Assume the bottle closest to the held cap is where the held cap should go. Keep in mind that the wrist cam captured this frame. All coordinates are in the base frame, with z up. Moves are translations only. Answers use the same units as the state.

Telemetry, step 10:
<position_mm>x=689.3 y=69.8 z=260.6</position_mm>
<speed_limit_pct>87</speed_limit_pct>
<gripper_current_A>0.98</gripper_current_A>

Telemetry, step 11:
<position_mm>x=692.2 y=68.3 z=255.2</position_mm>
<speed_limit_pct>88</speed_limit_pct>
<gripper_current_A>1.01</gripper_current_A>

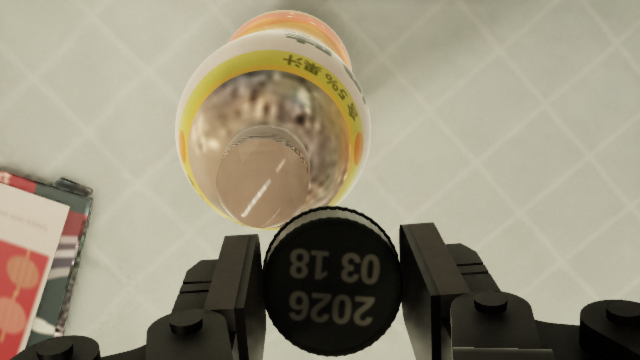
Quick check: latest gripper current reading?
1.01 A
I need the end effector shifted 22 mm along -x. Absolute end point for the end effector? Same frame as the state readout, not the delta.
x=670.2 y=68.3 z=255.2
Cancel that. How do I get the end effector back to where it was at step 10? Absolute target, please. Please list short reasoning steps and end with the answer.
Now at x=692.2 y=68.3 z=255.2
Move by x=-2.9 y=1.5 z=5.4
x: 692.2 - 2.9 = 689.3
y: 68.3 + 1.5 = 69.8
z: 255.2 + 5.4 = 260.6
=> x=689.3 y=69.8 z=260.6
